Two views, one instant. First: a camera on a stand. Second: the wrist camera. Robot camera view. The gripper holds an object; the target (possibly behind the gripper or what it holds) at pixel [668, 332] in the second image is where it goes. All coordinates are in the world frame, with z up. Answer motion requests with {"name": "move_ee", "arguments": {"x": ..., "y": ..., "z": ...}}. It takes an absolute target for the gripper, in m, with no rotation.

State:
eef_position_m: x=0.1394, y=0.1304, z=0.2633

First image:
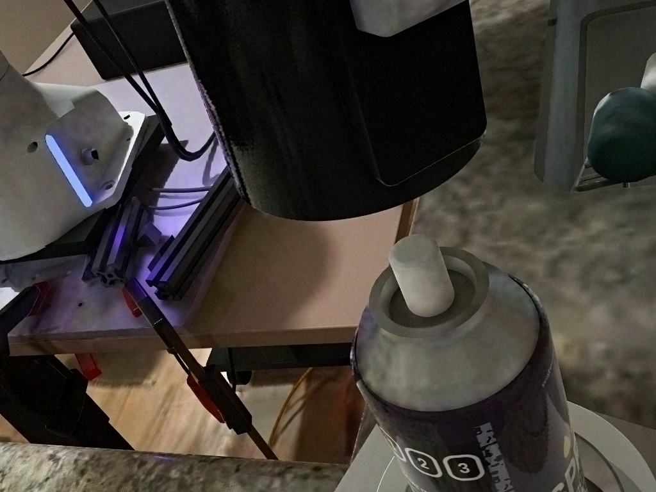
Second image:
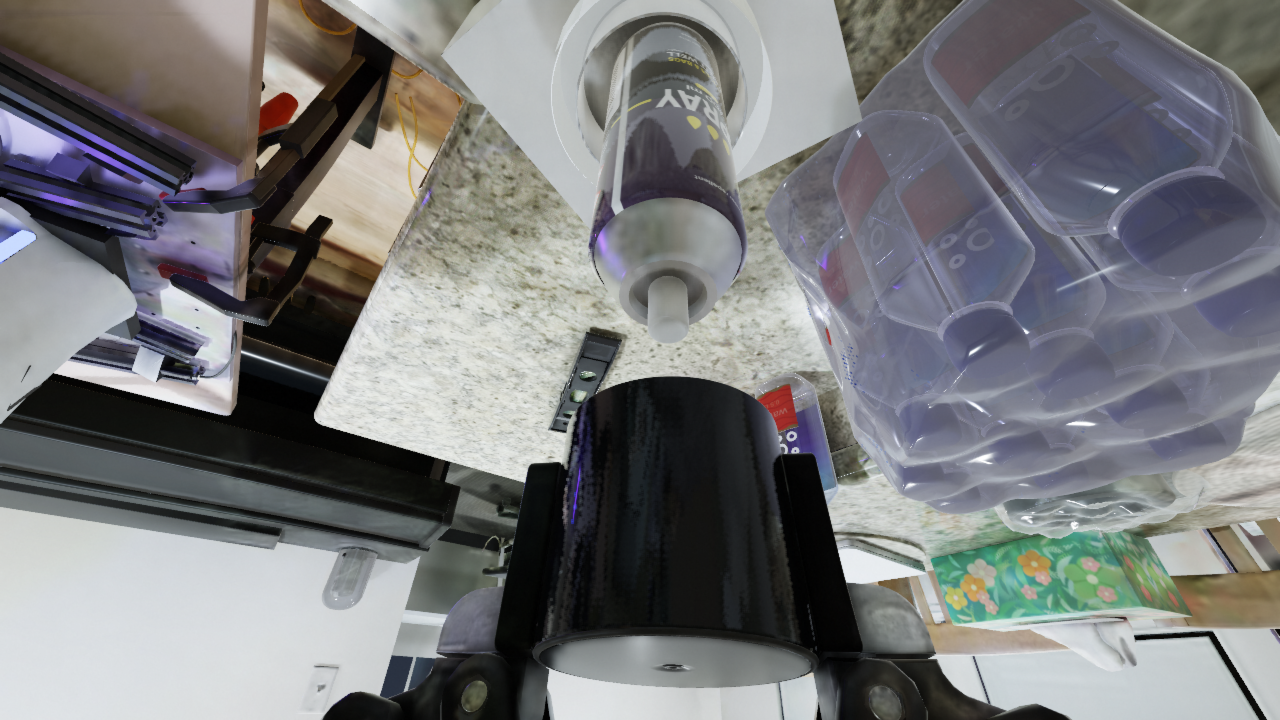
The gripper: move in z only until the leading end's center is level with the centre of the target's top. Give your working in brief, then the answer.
Now at x=0.1394, y=0.1304, z=0.2633
Move by x=0.0000, y=0.0000, z=-0.0332
x: 0.1394 + 0.0000 = 0.1394
y: 0.1304 + 0.0000 = 0.1304
z: 0.2633 - 0.0332 = 0.2301
Answer: {"name": "move_ee", "arguments": {"x": 0.1394, "y": 0.1304, "z": 0.2301}}
